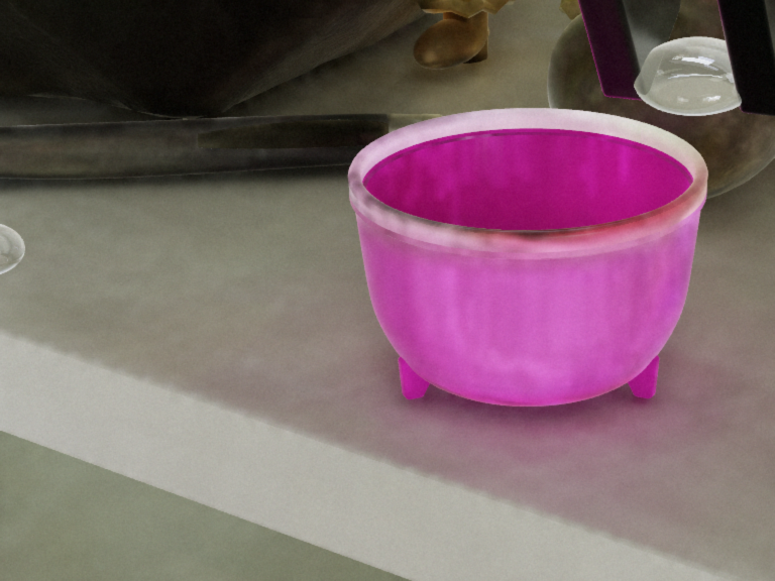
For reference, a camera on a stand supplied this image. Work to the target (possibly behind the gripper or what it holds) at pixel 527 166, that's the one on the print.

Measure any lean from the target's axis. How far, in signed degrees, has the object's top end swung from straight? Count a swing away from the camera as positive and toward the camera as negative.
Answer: -7°
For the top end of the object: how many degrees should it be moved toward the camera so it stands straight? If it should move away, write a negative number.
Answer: -7°
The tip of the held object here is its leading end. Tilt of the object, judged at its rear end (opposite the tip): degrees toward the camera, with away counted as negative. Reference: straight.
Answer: 7°
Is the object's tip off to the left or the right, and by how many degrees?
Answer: The right, 2°
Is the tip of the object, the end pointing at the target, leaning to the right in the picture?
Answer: Yes
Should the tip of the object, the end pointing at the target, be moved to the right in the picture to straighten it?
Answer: No
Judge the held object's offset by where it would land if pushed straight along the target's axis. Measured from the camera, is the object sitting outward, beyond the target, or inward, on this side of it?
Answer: Inward
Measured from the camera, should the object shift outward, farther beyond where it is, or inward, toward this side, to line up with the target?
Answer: Outward
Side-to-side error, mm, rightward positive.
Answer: 27 mm
